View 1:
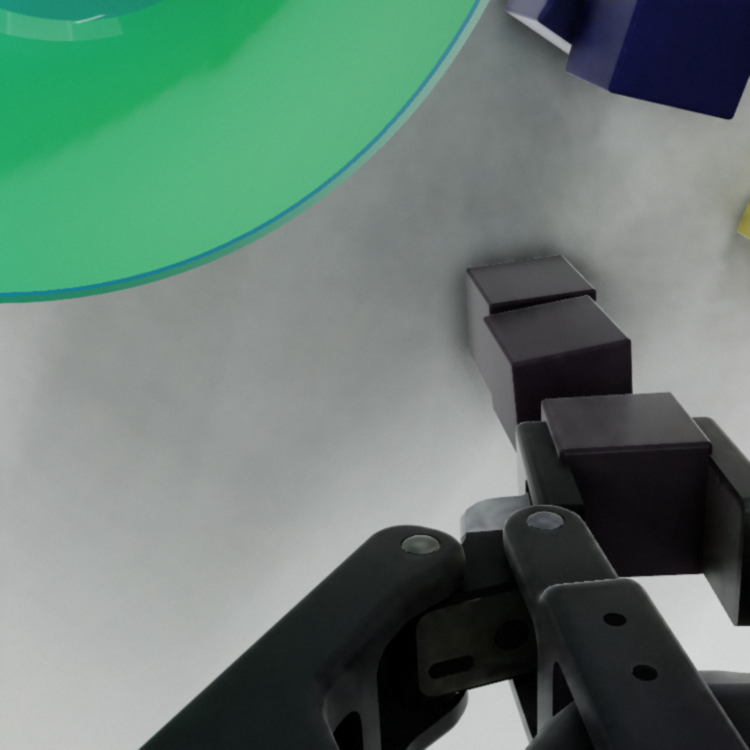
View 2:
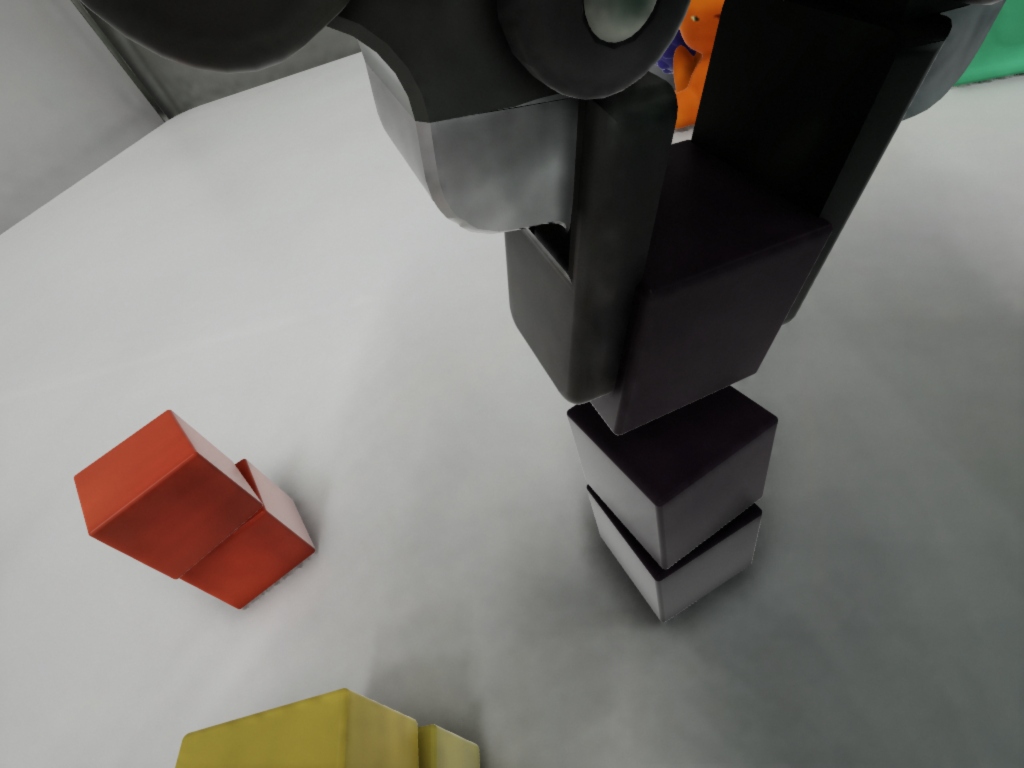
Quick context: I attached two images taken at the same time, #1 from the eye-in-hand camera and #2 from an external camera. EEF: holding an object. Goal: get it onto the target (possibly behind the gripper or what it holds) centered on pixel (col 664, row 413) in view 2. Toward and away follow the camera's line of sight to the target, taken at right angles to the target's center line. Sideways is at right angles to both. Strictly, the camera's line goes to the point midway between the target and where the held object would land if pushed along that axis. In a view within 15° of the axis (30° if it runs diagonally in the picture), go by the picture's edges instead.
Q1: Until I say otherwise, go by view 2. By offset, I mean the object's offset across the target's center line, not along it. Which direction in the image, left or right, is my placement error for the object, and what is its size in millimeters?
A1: Left, 3.3 mm
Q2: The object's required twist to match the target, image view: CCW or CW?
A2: CCW
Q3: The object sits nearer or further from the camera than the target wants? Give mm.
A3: Further, 2.4 mm.
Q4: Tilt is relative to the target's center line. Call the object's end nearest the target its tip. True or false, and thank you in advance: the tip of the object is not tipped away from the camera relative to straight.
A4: False
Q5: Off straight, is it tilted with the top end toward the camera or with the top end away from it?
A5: Top toward
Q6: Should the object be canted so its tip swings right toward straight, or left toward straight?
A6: Right
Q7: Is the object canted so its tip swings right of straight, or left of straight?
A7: Left
